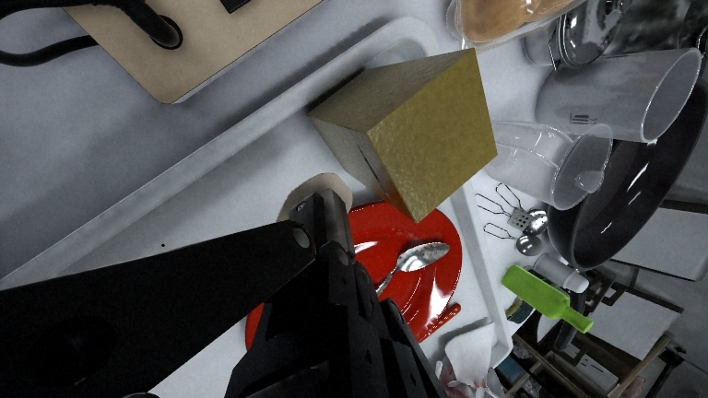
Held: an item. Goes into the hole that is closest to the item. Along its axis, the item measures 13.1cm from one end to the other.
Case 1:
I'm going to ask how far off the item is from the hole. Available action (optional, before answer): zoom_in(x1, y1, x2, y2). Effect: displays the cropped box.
zoom_in(300, 80, 430, 210)
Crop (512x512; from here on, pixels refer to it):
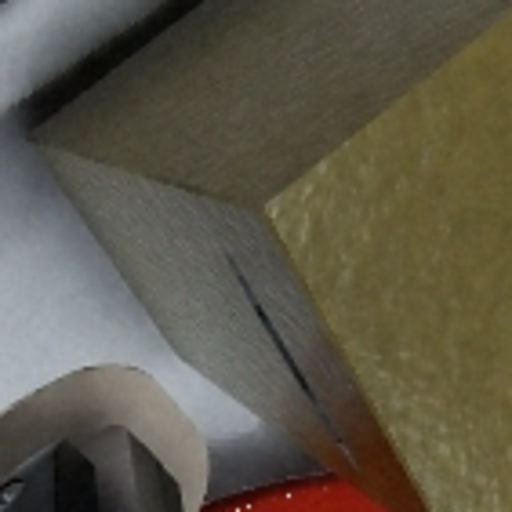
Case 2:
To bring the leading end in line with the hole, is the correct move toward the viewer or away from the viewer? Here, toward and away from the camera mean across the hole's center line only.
away
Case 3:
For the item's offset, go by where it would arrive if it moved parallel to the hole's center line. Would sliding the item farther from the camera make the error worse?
No
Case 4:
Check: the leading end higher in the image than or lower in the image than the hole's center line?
higher
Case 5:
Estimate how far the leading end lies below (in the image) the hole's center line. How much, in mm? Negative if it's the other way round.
-6
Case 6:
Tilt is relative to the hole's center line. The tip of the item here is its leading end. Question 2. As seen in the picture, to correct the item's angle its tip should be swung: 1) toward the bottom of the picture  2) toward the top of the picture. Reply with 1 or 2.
1
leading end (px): [177, 405]
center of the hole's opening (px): [294, 369]
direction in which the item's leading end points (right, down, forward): [0.72, -0.69, 0.09]
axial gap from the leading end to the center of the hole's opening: 16 mm
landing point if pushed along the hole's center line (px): [276, 326]
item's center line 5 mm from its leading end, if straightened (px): [147, 430]
